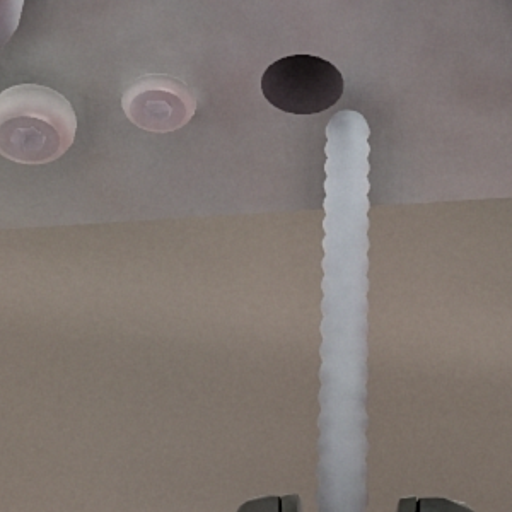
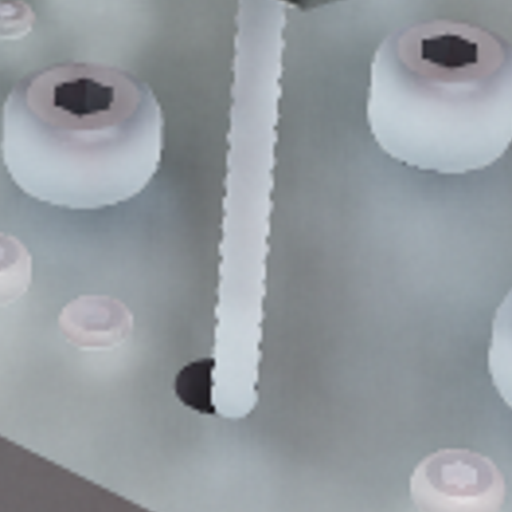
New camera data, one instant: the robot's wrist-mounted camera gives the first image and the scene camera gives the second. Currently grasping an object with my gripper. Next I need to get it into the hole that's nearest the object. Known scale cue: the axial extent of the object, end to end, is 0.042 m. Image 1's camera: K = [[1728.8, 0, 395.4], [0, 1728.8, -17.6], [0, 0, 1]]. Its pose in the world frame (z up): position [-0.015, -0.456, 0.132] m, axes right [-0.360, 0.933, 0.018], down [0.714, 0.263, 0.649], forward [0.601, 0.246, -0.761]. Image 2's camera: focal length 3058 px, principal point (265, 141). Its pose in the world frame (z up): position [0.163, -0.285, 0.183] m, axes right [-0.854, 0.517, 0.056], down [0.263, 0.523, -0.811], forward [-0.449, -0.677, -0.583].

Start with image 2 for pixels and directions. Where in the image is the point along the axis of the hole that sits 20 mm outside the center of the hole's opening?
(230, 162)

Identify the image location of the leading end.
(232, 405)

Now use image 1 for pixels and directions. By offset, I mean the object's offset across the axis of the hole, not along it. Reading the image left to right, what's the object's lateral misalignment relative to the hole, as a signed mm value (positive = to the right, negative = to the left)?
+3.4 mm

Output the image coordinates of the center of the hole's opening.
(302, 84)

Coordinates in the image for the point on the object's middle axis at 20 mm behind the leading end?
(344, 335)

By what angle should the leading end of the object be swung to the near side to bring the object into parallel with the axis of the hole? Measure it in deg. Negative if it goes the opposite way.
1.1

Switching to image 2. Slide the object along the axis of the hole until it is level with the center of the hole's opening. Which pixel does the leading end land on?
(231, 423)

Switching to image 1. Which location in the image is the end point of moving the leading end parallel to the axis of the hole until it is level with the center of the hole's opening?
(347, 107)

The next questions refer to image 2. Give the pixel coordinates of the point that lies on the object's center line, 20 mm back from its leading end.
(249, 175)

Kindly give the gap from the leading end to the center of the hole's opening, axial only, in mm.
1.6

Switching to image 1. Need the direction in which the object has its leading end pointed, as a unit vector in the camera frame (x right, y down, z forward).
[-0.01, -0.63, 0.77]

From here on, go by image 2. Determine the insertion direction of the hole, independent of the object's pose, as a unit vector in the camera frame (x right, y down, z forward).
[-0.06, 0.81, 0.58]

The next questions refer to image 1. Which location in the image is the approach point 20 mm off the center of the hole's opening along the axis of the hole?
(295, 296)

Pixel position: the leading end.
(347, 123)

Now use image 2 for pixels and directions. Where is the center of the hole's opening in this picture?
(216, 386)
